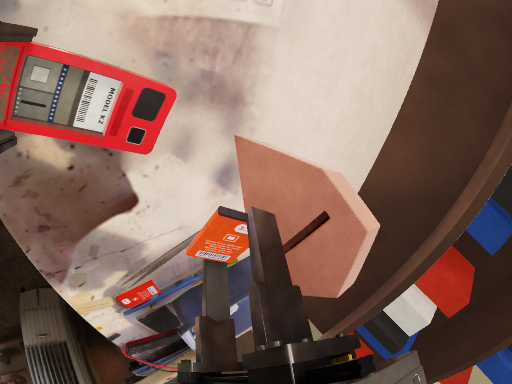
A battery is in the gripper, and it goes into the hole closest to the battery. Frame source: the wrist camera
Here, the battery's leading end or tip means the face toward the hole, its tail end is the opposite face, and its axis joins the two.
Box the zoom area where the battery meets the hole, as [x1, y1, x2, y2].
[190, 120, 390, 320]
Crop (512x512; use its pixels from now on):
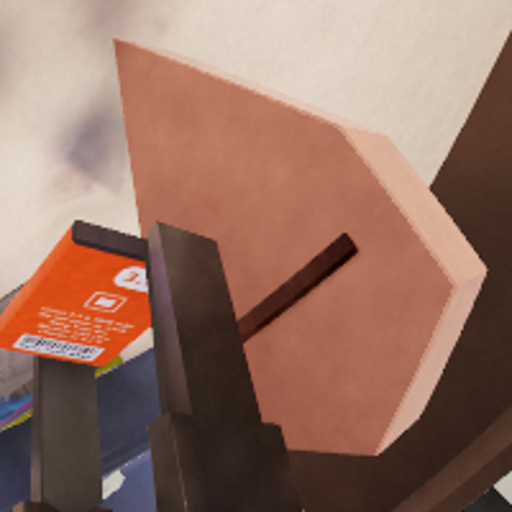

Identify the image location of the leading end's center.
[151, 317]

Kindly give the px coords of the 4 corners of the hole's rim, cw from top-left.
[211, 341], [345, 230], [359, 251], [222, 359]

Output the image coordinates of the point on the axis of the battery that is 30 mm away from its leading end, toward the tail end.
[41, 294]

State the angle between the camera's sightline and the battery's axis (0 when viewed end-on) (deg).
59°

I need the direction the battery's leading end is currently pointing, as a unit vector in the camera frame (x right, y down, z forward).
[0.83, 0.28, 0.49]

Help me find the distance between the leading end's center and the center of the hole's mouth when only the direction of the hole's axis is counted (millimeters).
24.9 mm

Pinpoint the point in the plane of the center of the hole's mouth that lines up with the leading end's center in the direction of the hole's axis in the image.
[212, 304]

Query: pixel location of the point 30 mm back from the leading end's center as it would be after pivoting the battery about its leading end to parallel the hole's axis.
[56, 336]

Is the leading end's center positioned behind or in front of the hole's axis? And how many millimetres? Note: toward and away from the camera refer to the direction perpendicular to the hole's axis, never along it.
Behind, 22.3 mm

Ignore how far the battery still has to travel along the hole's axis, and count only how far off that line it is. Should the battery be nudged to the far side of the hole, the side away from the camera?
No

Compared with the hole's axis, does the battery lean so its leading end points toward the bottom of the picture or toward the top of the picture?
Down

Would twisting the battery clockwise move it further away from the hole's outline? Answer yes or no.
Yes

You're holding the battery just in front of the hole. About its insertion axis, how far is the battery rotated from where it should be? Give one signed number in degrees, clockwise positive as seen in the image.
+3°

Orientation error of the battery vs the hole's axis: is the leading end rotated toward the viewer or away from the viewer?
Toward

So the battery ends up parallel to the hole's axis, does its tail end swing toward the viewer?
Yes
